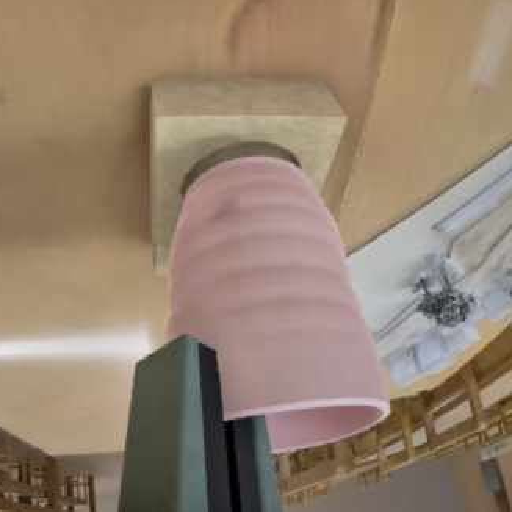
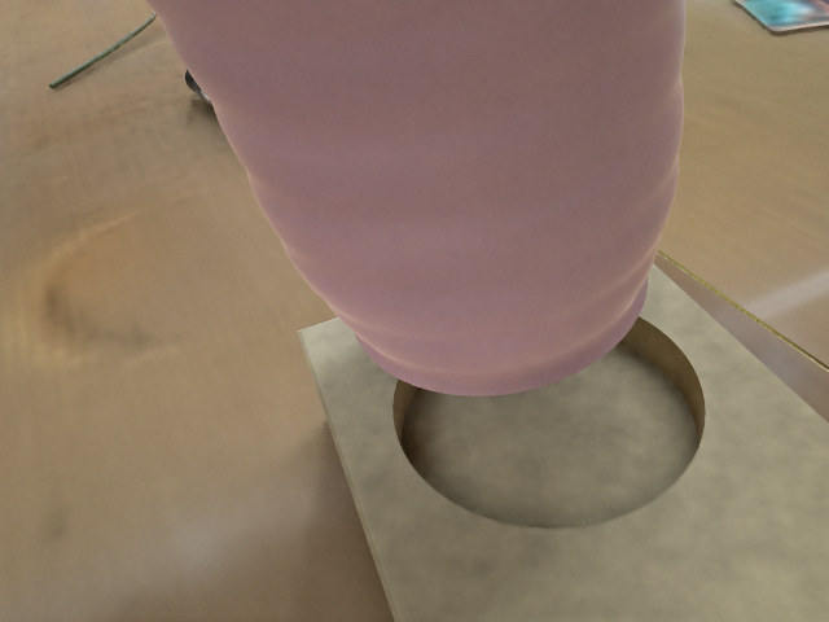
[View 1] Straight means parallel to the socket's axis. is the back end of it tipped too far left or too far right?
left
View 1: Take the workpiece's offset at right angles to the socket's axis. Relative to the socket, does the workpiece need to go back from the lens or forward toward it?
Back from the lens, 14 mm.
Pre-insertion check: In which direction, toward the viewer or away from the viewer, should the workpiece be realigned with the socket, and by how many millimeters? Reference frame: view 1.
Away from the viewer, 14 mm
